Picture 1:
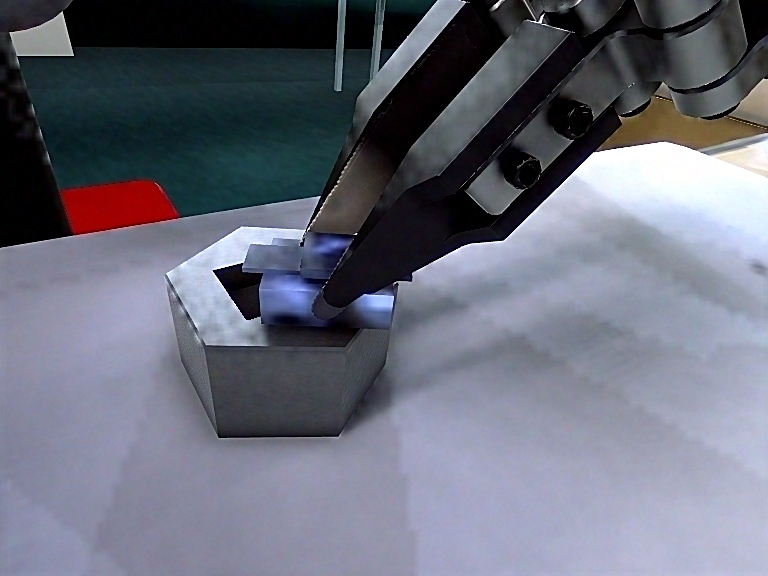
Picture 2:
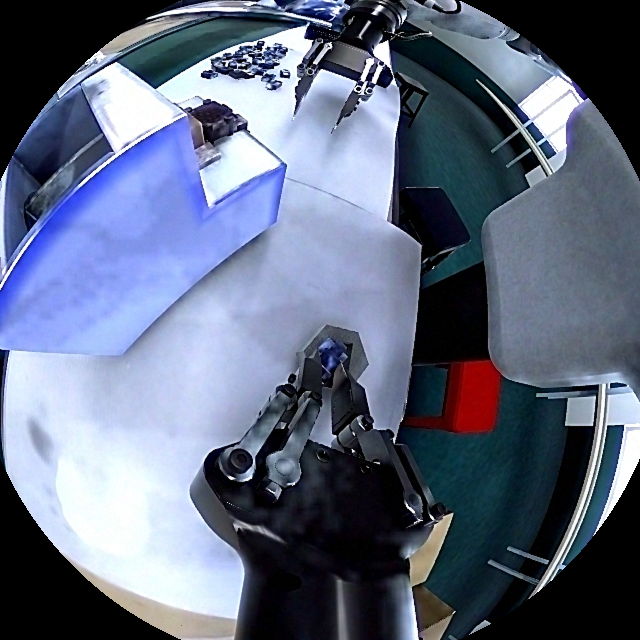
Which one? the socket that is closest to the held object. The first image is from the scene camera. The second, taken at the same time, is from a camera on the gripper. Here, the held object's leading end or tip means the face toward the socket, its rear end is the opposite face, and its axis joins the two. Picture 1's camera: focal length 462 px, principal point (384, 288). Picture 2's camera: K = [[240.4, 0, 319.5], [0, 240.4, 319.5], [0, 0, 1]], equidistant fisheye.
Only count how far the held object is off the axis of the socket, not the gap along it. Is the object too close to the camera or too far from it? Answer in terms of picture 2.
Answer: Too close
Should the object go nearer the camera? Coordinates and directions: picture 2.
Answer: No
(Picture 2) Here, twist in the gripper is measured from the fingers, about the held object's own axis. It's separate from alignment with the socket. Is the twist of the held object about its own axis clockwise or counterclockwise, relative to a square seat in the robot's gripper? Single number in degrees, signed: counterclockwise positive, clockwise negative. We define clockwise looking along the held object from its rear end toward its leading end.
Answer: -17.1
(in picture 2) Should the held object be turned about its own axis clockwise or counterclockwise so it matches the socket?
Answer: Counterclockwise
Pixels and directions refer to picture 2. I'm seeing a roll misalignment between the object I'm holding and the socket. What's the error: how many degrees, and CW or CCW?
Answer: 32.8° CW
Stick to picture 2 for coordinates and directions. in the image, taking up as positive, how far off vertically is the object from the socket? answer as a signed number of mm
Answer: -1.0 mm
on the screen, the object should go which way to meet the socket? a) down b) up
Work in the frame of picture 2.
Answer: b
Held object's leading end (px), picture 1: (328, 298)
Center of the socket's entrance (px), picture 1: (285, 277)
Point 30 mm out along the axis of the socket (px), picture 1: (284, 151)
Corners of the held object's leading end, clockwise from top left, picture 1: (274, 270), (384, 277), (389, 329), (261, 323)
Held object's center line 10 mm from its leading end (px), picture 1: (329, 260)
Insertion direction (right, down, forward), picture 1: [-0.12, 0.80, 0.59]
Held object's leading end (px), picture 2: (322, 361)
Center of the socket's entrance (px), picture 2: (338, 358)
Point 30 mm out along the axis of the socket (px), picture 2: (356, 355)
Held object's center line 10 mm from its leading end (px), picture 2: (327, 360)
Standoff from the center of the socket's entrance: 0.4 mm
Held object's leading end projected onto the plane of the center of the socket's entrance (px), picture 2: (322, 361)
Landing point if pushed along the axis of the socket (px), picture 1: (328, 299)
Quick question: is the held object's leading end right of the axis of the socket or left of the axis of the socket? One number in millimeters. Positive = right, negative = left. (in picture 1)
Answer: 9.6
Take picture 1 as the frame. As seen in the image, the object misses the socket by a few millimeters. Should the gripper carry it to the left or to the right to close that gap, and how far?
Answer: To the left, 9.6 mm
